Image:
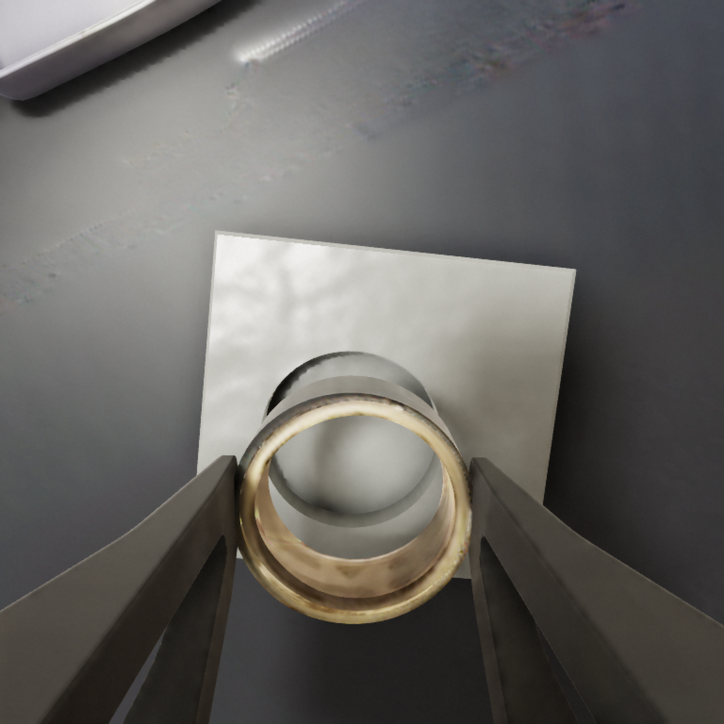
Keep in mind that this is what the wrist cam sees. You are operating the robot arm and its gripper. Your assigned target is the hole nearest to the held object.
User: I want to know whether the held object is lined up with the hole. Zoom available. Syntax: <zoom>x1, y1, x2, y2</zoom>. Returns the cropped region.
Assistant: <zoom>80, 294, 510, 724</zoom>
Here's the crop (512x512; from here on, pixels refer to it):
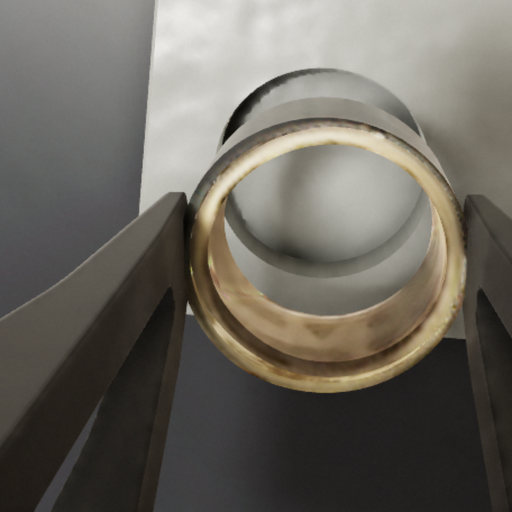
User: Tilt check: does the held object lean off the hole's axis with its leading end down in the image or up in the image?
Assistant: Up
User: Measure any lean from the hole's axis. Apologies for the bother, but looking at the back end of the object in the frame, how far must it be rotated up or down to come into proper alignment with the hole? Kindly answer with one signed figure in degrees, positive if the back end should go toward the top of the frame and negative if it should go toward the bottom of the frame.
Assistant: +3°
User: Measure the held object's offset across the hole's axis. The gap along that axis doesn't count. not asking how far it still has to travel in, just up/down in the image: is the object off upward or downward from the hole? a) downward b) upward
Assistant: a
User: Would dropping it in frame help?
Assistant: No
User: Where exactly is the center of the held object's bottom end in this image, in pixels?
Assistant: (326, 221)
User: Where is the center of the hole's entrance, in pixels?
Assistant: (323, 174)
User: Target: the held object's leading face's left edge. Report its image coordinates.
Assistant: (197, 222)
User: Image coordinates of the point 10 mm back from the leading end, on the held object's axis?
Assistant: (326, 243)
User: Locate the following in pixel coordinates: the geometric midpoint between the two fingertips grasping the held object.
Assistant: (325, 222)
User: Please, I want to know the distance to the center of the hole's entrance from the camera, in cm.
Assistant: 16.2 cm
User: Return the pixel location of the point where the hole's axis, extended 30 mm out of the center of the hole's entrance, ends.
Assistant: (324, 216)
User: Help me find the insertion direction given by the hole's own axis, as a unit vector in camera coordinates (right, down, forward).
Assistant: [-0.02, -0.12, 0.99]
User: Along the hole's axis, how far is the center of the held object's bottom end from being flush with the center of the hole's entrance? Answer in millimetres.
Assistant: Hard to tell from nearly end-on: probably 23 to 40 mm. A look from the side would settle it.
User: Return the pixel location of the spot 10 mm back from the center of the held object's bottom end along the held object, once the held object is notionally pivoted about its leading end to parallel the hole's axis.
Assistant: (327, 240)
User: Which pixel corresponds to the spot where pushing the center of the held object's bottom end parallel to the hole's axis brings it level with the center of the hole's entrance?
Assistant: (325, 177)
